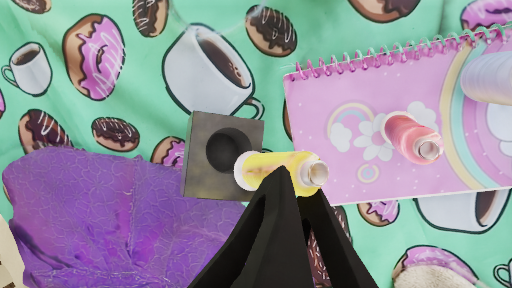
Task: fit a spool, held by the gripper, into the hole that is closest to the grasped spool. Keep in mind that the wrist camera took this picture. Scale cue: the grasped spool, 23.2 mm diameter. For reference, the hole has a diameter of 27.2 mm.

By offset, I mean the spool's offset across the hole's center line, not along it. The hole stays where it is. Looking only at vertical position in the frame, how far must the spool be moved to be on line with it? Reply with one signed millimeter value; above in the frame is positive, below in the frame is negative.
+12 mm

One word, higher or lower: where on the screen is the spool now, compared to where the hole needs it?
lower

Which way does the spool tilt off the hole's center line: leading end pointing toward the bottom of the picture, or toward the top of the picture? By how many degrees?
0.4° up

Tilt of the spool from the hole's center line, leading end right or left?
left
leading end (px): (251, 170)
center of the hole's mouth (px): (229, 150)
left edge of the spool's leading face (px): (233, 170)
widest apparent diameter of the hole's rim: 47 px
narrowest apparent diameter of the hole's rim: 46 px
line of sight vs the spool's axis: 25.4°
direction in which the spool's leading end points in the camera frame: [-0.44, 0.05, 0.90]
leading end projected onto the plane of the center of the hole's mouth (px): (250, 170)
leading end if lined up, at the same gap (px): (230, 150)
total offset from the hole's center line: 17 mm
